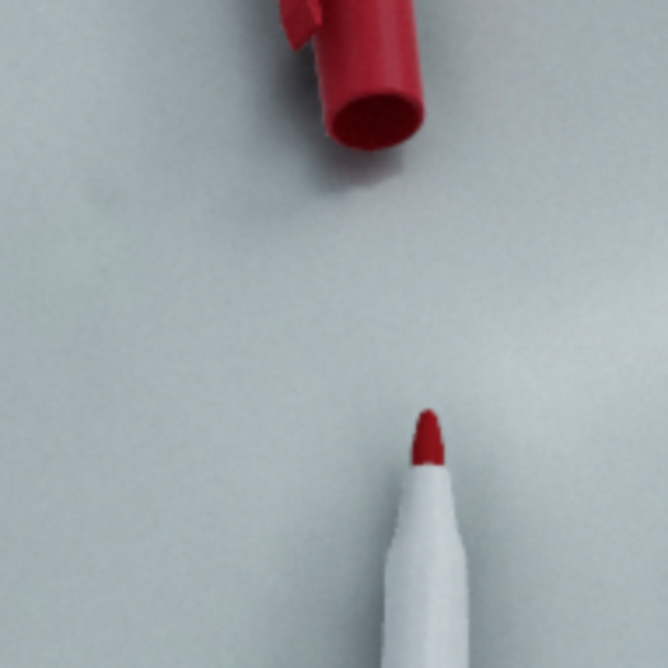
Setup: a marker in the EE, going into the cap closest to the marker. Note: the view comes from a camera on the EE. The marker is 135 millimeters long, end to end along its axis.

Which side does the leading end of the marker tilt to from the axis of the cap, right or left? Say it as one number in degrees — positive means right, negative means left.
7.4

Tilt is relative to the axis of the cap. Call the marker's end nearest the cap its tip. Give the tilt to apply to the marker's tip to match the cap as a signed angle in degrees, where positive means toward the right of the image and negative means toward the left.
-7.4°

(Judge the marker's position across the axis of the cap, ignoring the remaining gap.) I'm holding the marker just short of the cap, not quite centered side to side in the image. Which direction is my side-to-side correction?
Leftward.

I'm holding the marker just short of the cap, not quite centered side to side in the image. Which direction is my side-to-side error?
Rightward.

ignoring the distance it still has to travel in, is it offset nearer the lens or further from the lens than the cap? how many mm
nearer the lens, 2.7 mm

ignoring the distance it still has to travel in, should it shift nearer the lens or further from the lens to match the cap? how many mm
further from the lens, 2.7 mm

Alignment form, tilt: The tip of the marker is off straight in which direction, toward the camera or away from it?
The tip is off straight by 10.2° away from the camera.

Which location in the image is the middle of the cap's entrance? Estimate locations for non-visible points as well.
(375, 123)

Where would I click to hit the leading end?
(428, 410)

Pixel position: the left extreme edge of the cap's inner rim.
(332, 129)

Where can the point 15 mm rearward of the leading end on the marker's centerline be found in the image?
(426, 551)

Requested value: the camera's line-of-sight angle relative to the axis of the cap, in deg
58.6

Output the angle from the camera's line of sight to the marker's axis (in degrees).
66.3

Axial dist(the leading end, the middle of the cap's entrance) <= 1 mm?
No

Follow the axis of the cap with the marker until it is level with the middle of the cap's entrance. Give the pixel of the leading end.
(389, 104)

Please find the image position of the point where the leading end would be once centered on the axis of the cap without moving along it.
(413, 418)
